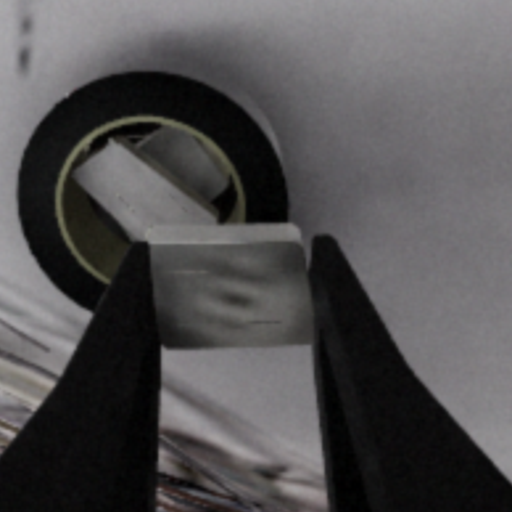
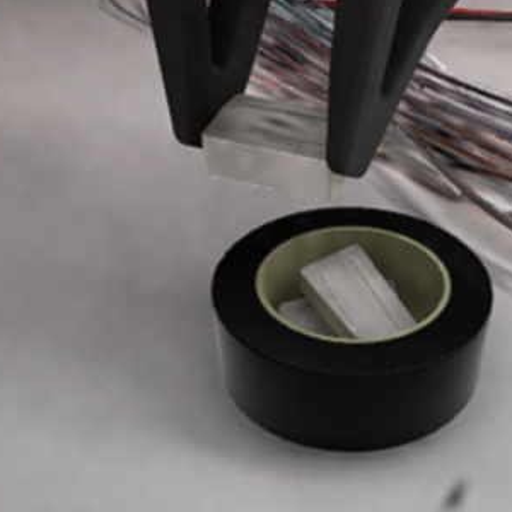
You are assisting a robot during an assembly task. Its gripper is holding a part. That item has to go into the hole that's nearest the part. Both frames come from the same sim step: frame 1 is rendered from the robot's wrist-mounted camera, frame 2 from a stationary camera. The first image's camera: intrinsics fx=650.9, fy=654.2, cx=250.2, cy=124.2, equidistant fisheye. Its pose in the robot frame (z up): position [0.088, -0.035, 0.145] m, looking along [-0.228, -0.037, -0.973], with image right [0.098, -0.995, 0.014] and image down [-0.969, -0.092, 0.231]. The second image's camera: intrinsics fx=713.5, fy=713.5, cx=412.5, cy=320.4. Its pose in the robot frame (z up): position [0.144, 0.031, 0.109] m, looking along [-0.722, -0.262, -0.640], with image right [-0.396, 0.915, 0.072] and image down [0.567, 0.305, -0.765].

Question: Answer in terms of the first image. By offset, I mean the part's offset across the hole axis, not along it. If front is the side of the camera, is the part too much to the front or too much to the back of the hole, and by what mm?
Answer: Too much to the back, 1.0 mm.
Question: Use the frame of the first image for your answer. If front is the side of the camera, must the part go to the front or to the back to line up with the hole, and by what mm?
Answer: To the front, 1.0 mm.
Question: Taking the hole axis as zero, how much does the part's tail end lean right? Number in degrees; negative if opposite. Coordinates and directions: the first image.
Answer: 1
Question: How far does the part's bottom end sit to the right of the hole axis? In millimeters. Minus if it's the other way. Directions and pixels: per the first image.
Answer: 18.1
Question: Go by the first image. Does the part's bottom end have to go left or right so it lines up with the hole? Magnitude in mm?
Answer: 18.1 mm left
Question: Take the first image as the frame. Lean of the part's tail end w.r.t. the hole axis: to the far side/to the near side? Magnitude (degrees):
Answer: 1° to the near side
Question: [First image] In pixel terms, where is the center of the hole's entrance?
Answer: (148, 211)
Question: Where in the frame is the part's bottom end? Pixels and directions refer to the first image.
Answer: (233, 275)
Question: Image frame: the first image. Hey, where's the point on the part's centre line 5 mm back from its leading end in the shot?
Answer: (234, 287)
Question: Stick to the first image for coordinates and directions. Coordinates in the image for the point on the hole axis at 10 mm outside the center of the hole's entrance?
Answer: (141, 229)
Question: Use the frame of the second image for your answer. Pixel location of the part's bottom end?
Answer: (281, 164)
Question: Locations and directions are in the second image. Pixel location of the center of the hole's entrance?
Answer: (354, 278)
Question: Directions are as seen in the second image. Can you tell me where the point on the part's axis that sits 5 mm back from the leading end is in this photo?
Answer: (280, 141)
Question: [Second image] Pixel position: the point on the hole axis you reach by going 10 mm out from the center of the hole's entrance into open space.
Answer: (355, 237)
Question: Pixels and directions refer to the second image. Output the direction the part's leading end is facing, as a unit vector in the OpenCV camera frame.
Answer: [-0.06, 0.76, 0.64]
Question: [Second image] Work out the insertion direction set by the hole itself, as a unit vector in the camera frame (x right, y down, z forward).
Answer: [-0.07, 0.77, 0.64]
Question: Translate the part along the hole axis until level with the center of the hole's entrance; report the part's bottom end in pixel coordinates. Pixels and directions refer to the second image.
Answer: (286, 247)
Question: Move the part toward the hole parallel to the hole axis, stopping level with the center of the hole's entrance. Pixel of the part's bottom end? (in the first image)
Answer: (234, 232)
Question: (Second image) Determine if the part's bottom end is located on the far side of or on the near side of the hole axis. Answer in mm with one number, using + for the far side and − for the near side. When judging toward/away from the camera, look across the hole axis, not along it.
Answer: 11.4
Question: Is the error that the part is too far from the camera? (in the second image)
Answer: Yes
